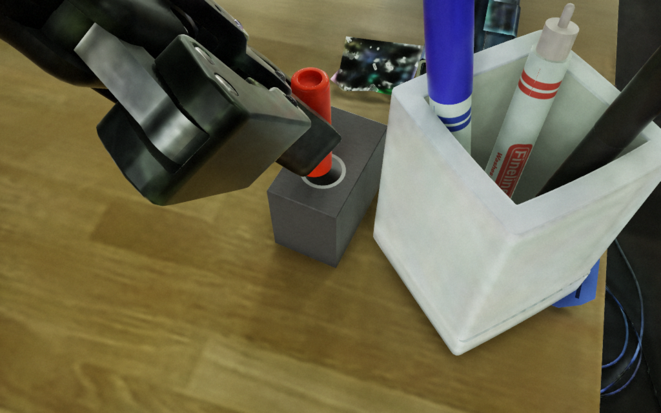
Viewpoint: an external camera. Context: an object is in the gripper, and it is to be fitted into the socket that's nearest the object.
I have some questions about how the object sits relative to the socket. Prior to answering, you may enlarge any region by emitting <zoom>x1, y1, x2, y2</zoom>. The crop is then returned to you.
<zoom>230, 60, 410, 240</zoom>
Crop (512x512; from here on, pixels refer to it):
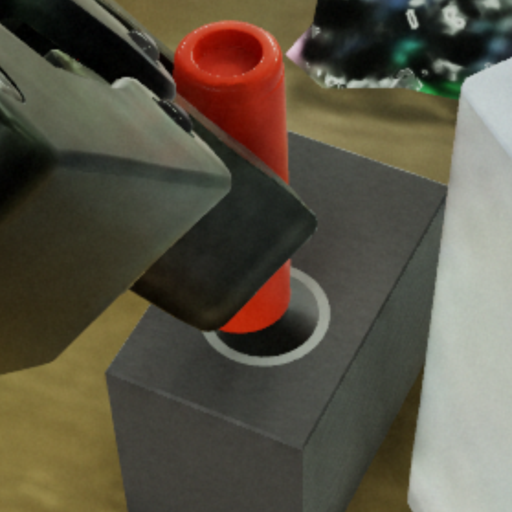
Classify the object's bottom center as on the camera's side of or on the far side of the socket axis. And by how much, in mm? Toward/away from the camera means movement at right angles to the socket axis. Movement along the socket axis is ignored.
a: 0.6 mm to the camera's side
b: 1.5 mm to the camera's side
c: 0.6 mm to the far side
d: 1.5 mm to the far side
b
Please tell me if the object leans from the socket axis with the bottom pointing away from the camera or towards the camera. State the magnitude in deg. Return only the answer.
3.0 deg towards
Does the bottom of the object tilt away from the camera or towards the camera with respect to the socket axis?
towards
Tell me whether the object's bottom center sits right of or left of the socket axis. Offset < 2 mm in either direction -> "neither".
left
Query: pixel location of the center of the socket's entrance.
(264, 313)
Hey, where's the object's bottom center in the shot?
(240, 296)
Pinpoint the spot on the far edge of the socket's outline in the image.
(262, 270)
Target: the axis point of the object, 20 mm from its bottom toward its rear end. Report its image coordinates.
(235, 197)
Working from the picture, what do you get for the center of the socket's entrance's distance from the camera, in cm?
24.1 cm
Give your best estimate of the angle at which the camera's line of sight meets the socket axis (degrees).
38.1
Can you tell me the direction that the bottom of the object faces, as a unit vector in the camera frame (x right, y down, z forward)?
[0.01, 0.61, 0.79]
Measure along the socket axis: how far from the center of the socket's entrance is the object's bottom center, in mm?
6.1 mm
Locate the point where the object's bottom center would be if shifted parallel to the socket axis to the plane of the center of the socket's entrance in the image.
(242, 322)
